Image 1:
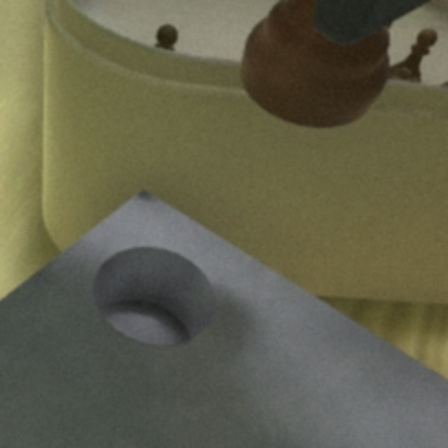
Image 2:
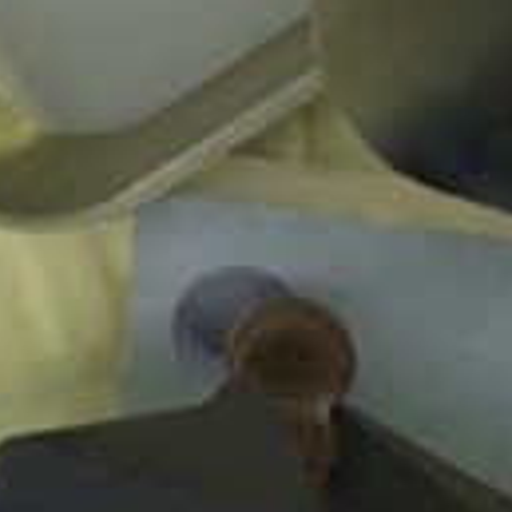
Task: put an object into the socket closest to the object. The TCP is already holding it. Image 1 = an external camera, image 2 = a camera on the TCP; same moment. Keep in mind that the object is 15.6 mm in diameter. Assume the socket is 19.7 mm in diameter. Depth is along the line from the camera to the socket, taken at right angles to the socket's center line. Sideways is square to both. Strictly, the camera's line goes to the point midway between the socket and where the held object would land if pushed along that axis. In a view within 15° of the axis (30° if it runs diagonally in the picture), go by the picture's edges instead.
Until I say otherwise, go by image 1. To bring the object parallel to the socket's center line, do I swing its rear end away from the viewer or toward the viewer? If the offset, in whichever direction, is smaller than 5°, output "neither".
Away

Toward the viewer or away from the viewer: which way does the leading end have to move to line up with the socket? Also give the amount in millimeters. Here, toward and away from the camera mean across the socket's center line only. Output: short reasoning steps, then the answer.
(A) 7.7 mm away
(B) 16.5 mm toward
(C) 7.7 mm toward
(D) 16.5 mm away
Image 1: leading end at [305, 83], socket at [155, 292]
Image 2: leading end at [291, 353], socket at [239, 331]
Let g be the gap along the axis, d the offset away from image 1's camera, and s the offset to the right in image 1
s ≈ 8.7 mm
In image 1 it looks 27.7 mm out along the axis: 0.65 g + 0.76 d - 0.06 s = 27.7
In image 2 it looks 2.1 mm out along the axis: 0.33 g - 0.91 d - 0.26 s = 2.1
Solving: g = 34.4 mm, d = 7.7 mm
Answer: C
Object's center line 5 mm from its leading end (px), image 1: [322, 42]
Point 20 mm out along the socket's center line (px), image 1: [184, 195]
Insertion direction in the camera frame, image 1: [-0.14, 0.60, 0.79]
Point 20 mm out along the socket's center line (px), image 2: [235, 380]
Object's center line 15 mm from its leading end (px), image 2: [291, 417]
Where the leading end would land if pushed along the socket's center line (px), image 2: [288, 270]
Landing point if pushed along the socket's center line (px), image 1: [218, 278]

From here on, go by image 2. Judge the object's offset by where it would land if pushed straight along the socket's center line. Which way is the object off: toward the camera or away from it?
Toward the camera, 9.4 mm.

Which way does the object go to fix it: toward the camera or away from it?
Away from the camera, 9.4 mm.

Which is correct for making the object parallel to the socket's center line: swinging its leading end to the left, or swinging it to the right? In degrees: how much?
0°
